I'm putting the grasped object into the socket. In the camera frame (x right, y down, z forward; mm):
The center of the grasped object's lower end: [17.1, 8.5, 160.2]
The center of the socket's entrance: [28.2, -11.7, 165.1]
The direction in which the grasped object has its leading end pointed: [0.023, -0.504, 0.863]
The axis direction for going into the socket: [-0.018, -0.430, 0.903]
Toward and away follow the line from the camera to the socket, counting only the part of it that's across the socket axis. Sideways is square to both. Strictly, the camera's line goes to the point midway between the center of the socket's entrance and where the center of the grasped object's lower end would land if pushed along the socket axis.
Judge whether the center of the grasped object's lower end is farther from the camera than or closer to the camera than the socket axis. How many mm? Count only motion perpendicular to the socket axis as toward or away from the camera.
farther, 11.2 mm
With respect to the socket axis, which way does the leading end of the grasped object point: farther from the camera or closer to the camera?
closer
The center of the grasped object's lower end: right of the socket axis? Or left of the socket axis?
left
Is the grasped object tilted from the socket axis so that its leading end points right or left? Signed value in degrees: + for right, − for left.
+4
